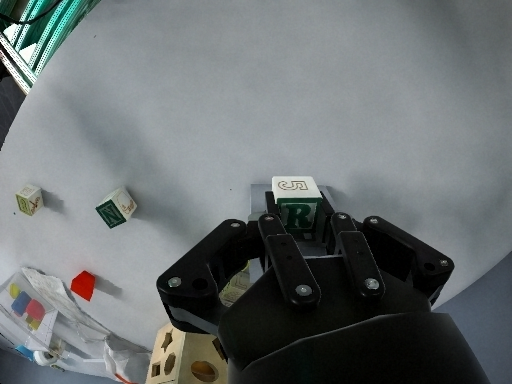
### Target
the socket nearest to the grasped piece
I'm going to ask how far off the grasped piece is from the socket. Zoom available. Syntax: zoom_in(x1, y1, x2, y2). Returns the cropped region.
zoom_in(240, 170, 340, 270)
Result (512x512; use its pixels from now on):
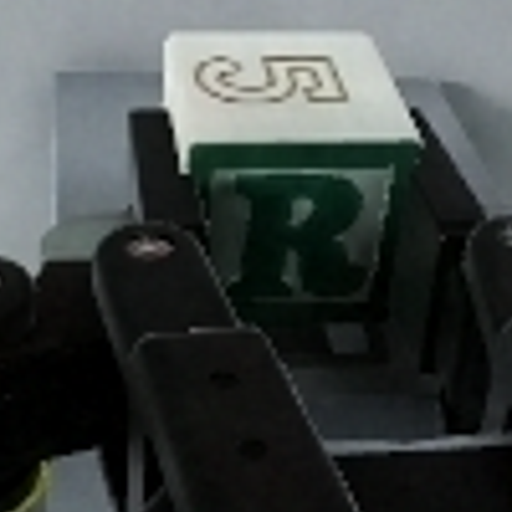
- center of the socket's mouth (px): (245, 286)
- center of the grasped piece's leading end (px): (268, 262)
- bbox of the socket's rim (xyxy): [134, 226, 370, 354]
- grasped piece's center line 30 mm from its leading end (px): (287, 82)
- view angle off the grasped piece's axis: 53°
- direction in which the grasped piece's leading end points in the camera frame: [0.00, 0.87, 0.50]
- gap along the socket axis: 3.4 mm
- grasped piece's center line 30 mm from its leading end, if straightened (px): (292, 80)
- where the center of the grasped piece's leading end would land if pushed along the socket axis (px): (265, 281)
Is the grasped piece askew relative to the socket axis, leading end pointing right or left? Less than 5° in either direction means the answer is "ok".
ok
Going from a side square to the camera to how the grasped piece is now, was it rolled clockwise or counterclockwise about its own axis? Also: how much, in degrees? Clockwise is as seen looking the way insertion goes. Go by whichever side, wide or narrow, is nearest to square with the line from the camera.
counterclockwise, 12°
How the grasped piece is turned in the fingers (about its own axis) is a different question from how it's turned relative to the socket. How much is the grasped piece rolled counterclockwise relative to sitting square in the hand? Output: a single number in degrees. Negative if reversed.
0
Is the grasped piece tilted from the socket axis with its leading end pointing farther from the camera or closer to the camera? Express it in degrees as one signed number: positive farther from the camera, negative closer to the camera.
2
